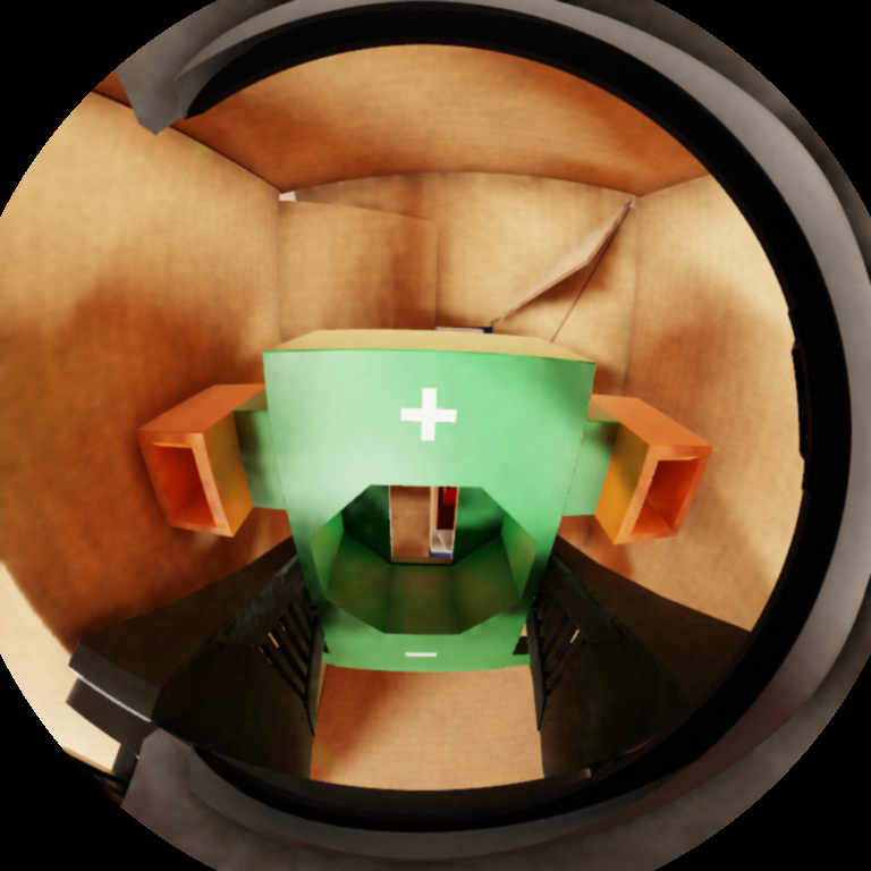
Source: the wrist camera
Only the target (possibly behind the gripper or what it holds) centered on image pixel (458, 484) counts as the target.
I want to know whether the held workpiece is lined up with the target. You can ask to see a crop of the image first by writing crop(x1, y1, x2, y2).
crop(180, 320, 630, 770)
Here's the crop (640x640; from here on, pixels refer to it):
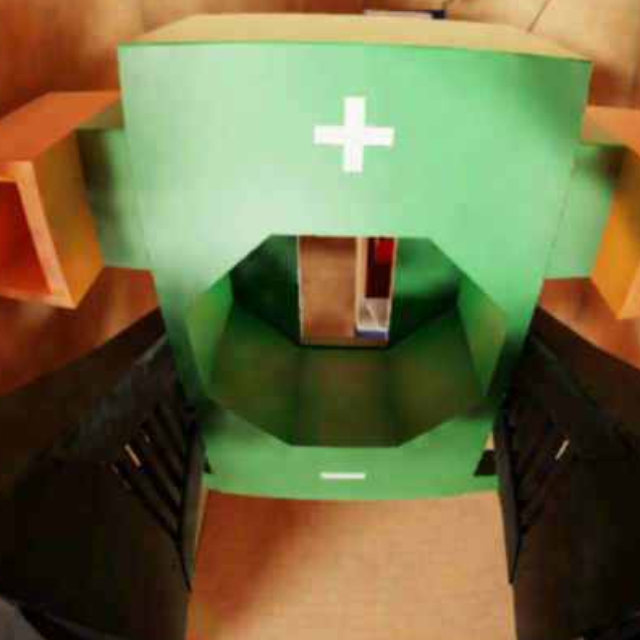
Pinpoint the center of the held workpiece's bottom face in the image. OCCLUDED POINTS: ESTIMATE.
(346, 255)
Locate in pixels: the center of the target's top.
(396, 233)
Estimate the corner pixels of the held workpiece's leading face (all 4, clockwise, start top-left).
(194, 14), (512, 25), (445, 398), (238, 395)
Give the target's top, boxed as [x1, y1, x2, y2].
[362, 153, 435, 300]
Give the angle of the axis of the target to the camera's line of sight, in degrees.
31.5°
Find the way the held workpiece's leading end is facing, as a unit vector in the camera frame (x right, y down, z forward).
[-0.03, -0.40, 0.92]
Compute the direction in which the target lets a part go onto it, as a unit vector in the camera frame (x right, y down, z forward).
[-0.02, -0.39, 0.92]
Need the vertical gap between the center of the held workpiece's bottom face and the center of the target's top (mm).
15 mm
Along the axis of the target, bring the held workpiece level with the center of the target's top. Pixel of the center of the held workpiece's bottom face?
(347, 221)
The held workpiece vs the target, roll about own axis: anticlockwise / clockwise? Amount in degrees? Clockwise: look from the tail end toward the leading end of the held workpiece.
Clockwise, 0.6°
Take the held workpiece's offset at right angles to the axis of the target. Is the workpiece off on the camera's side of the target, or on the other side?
the camera's side
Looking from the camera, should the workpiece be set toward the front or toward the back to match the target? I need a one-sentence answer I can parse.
It should be set toward the back.
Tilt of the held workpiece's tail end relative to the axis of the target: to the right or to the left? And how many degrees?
Right, 0.4°
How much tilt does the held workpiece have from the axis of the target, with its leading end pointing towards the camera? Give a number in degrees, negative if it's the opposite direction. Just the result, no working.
0.9
